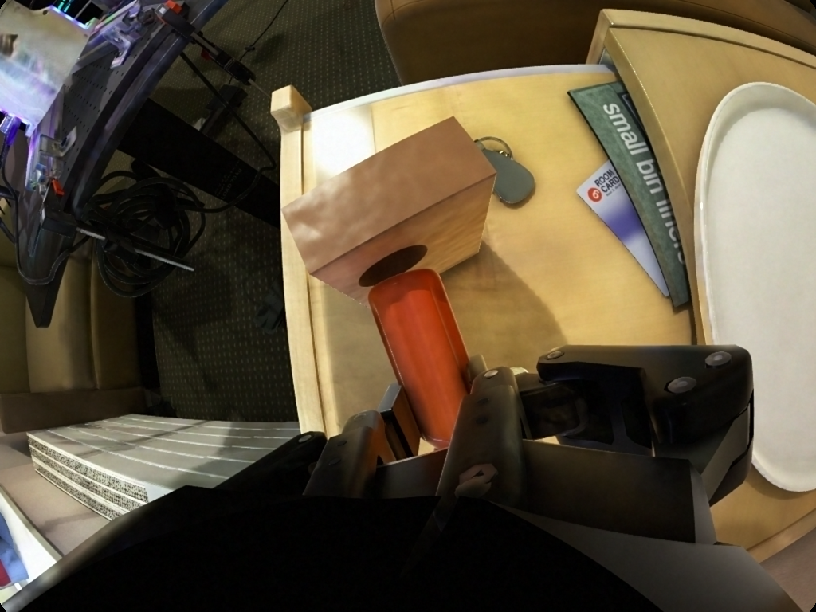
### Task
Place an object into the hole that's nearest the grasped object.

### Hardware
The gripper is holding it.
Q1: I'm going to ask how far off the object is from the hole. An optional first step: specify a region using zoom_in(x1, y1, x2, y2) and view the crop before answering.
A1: zoom_in(250, 180, 580, 510)
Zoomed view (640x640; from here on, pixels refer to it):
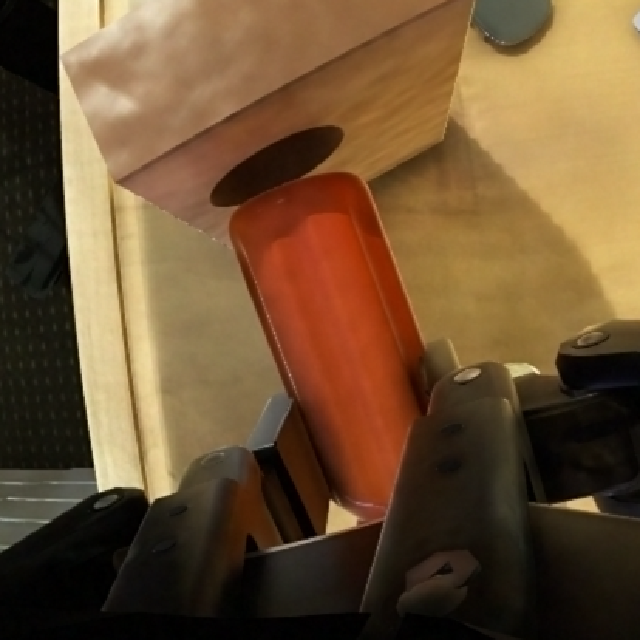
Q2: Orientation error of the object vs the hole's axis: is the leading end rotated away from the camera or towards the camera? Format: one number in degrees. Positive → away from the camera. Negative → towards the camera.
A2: -6
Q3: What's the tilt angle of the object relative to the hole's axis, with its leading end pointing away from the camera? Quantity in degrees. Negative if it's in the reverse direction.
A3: -6
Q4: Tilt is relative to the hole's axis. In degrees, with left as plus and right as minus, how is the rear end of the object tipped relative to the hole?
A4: +9°
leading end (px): (290,190)
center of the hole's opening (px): (277,168)
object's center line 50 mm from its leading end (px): (371,418)
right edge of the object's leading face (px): (352,168)
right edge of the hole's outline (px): (344,132)
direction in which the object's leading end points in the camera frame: [-0.33, -0.94, 0.08]
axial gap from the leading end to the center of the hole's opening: 6.7 mm
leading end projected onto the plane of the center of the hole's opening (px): (276,164)
